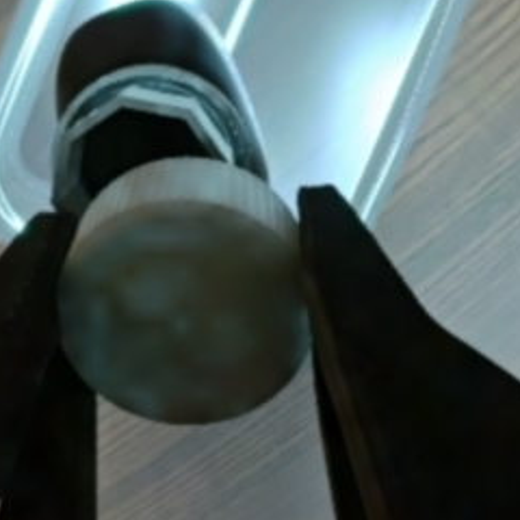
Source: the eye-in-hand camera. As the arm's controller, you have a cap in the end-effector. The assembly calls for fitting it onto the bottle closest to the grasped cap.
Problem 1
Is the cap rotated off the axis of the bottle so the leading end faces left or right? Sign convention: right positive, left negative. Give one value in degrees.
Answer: -1.6
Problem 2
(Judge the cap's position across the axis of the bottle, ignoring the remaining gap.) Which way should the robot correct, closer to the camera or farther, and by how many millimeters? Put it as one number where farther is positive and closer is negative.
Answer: -7.5 mm
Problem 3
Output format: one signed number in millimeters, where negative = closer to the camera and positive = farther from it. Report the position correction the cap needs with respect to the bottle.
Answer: -7.5
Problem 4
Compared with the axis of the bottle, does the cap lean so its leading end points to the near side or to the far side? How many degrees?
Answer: near side, 5.6°
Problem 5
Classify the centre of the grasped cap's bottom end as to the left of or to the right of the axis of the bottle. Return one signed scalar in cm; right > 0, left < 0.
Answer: +0.90
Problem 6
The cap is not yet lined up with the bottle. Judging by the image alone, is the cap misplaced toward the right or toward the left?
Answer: Toward the right
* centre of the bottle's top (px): [140, 186]
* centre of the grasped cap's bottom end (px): [189, 267]
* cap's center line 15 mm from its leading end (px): [184, 322]
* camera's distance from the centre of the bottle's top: 10.5 cm
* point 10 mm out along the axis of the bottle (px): [131, 205]
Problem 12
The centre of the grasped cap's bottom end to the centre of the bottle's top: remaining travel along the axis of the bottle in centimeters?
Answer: Unclear from nearly end-on: probably 0.00 to 1.20 cm. A look from the side would help.
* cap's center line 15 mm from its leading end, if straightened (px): [183, 309]
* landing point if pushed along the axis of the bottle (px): [191, 258]
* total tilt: 5.8°
